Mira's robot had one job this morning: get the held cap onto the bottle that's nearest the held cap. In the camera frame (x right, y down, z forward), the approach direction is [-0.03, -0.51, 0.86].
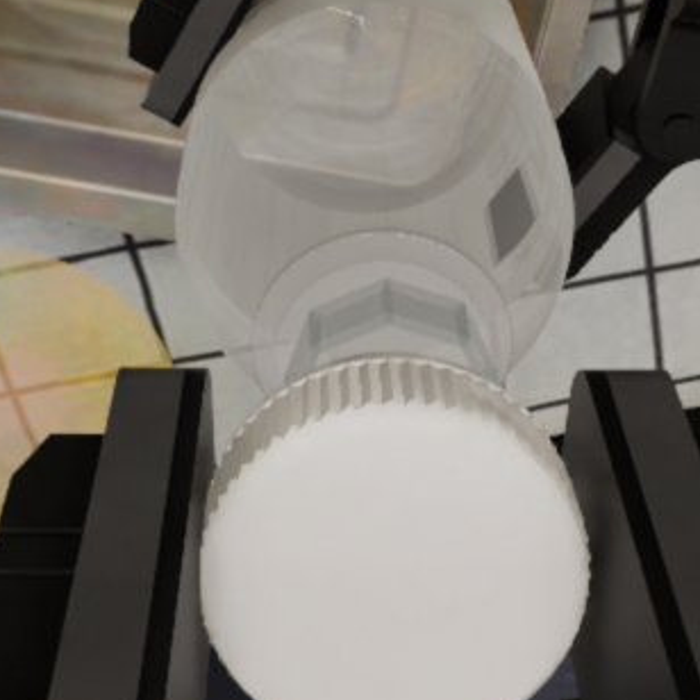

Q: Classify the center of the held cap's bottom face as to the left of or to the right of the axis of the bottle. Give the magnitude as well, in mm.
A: Left, 1.1 mm
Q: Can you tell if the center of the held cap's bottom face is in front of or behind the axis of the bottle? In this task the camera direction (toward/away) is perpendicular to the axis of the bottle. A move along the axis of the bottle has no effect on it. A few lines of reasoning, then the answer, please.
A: Leading end at (388, 518), bottle at (393, 409)
Gap along the axis ≈ 39.1 mm
Pushed straight on, it lands at (376, 296)
Its miss has a component of 113.3 px toward the viewer
Scale that way ≈ 8.02 px/mm
Offset = 113.3 / 8.02 = 14.1 mm
Answer: In front
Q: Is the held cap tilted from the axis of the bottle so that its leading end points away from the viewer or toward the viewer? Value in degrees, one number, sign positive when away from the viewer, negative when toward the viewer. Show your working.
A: Leading end at (388, 518)
10 mm back along its center line: (394, 577)
If it were straight, that would be at (392, 597)
The difference has a component of 19.0 px toward the viewer
At about 10.39 px/mm, that's 19.0 / 10.39 = 1.8 mm
Its rear end leans asin(1.8 / 10) = 10° that way, so its leading end points away from the viewer
Answer: 10
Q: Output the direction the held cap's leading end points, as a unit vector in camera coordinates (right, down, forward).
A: [-0.05, -0.35, 0.94]
